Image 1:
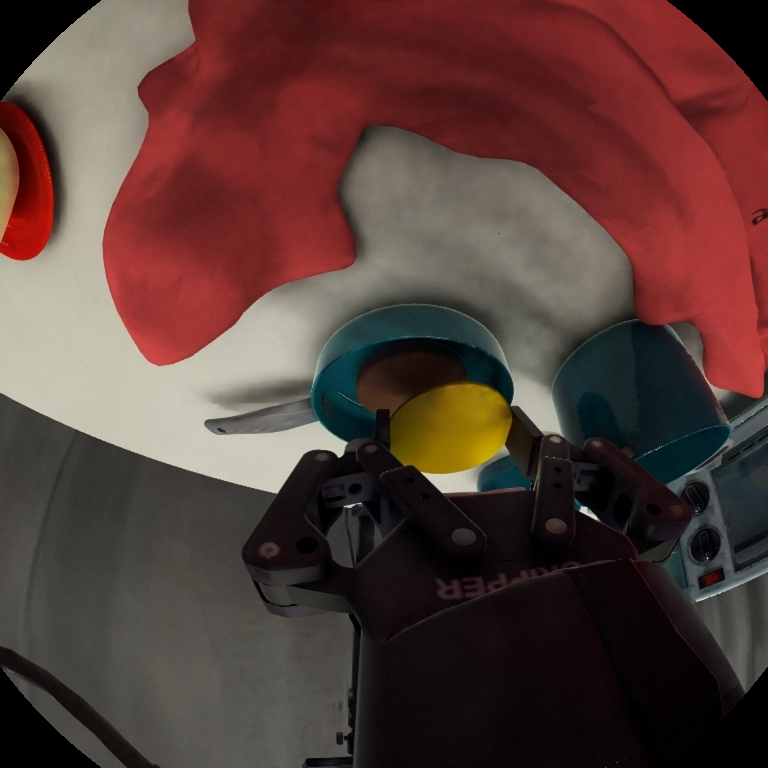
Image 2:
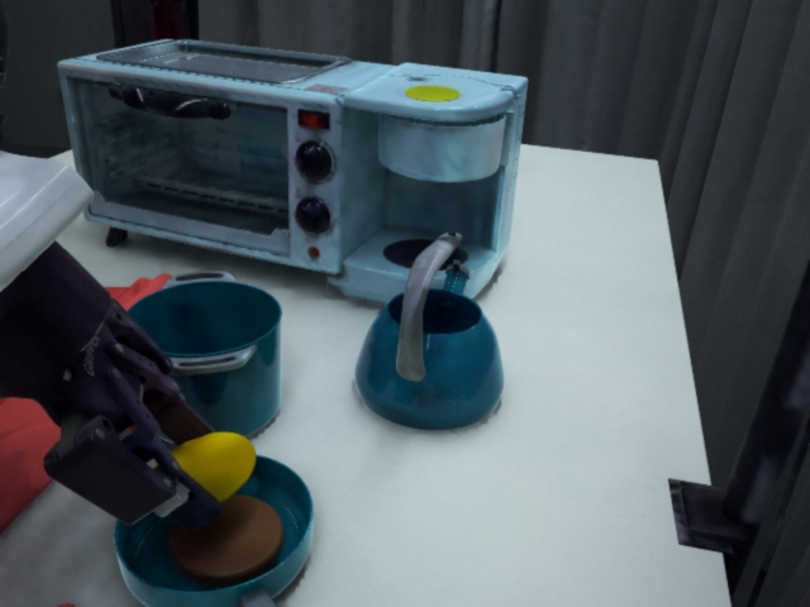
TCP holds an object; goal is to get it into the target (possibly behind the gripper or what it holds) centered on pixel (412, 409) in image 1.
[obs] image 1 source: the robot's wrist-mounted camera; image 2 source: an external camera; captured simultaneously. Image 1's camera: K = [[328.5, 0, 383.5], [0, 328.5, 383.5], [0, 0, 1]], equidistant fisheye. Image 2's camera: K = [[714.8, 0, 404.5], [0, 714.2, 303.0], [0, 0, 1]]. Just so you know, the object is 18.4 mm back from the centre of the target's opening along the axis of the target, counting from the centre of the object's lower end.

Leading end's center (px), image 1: (450, 431)
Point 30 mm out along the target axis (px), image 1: (415, 458)
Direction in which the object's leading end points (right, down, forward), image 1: [0.00, -0.61, 0.79]
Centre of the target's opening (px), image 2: (216, 515)
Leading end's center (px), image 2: (201, 472)
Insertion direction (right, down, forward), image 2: [-0.05, 0.88, 0.47]
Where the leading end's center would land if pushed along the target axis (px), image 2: (204, 496)
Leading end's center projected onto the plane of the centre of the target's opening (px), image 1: (446, 402)
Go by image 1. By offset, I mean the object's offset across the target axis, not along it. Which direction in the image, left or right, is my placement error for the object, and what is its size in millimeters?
Right, 19 mm
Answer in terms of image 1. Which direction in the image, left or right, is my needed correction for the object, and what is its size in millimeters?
Left, 19 mm
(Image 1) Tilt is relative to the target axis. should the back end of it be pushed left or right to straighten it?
left
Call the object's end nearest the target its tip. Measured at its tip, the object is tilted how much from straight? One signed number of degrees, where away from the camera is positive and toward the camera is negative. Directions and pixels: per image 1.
+15°
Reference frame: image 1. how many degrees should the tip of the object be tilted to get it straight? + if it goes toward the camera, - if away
+15°
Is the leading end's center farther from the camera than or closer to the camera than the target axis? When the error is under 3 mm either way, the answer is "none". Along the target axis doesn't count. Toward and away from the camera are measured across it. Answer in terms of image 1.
Closer
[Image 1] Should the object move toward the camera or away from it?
away
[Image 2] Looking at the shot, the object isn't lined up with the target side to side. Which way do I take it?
Right
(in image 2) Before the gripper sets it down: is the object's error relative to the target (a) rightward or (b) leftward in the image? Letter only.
b
